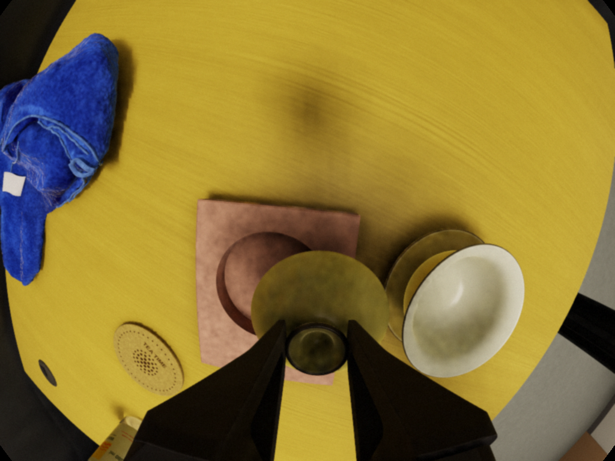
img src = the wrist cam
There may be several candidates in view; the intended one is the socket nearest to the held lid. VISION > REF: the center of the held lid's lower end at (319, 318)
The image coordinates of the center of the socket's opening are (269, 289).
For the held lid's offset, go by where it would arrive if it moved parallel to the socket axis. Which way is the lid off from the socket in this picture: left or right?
right
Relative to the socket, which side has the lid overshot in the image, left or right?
Right
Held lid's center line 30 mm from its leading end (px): (317, 348)
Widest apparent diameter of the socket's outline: 115 px
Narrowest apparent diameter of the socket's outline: 104 px
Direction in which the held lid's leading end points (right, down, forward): [0.08, -0.13, 0.99]
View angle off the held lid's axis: 27°
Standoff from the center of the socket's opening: 0.0350 m
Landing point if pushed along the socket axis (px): (320, 294)
